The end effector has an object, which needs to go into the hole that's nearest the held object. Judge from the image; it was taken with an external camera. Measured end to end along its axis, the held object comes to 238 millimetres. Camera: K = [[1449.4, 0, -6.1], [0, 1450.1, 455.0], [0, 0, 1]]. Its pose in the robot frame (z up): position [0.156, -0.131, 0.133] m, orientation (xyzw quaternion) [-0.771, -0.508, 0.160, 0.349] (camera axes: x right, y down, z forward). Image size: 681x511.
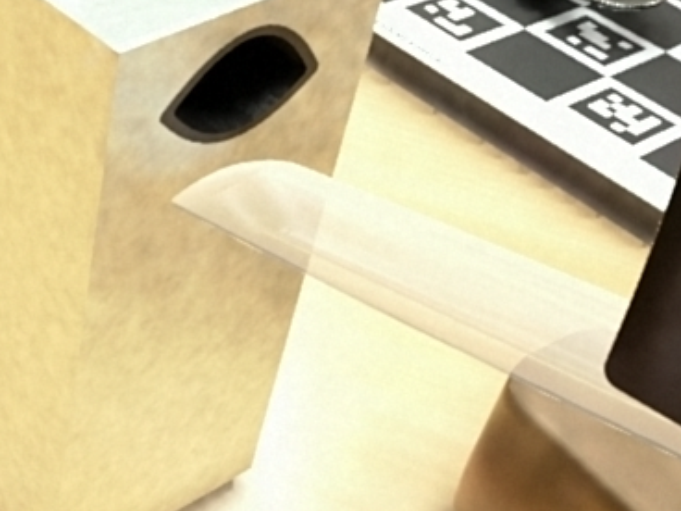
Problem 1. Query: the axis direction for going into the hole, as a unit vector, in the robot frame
[-0.98, -0.19, 0.00]
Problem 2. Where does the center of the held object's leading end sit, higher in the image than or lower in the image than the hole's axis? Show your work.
Leading end at (220, 180), hole at (243, 84)
Gap along the axis ≈ 3.2 mm
Pushed straight in, it lands at (198, 163)
Its miss has a component of 90.2 px down in the image
Scale that way ≈ 10.59 px/mm
Offset = 90.2 / 10.59 = 8.5 mm
=> lower
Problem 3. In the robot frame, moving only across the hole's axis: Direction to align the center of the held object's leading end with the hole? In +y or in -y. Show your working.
Move down in the image ≈ -8.5 mm, along [0.11, -0.60, -0.79]
Move away from the camera ≈ -1.8 mm, along [-0.15, 0.78, -0.61]
y: -8.5 × -0.6 + -1.8 × 0.78 = 3.7 mm
=> +y
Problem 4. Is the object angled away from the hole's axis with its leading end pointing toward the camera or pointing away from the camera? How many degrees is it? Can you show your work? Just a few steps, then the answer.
If it were straight, the object would be seen about 58° from end-on
It's seen about 52° from end-on
Its rear end leans 58 - 52 = 6° toward the camera, so its leading end points away from the camera
=> away, 6°
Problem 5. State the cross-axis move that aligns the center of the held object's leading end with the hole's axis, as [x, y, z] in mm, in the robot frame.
[-0.7, 3.7, 7.8]
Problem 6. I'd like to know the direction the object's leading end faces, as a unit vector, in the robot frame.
[-0.96, -0.20, -0.21]
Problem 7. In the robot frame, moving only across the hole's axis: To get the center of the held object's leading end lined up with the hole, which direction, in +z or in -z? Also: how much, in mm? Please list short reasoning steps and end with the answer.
Move down in the image ≈ -8.5 mm, along [0.11, -0.60, -0.79]
Move away from the camera ≈ -1.8 mm, along [-0.15, 0.78, -0.61]
z: -8.5 × -0.79 + -1.8 × -0.61 = 7.8 mm
=> +z, 7.8 mm
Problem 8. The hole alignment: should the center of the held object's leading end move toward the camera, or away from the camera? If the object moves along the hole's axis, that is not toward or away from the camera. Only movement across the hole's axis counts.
toward
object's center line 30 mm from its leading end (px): (474, 293)
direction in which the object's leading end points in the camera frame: [-0.62, -0.44, 0.65]
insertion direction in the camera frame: [-0.59, -0.61, 0.52]
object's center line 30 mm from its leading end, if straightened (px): (451, 357)
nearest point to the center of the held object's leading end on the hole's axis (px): (266, 101)
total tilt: 12°
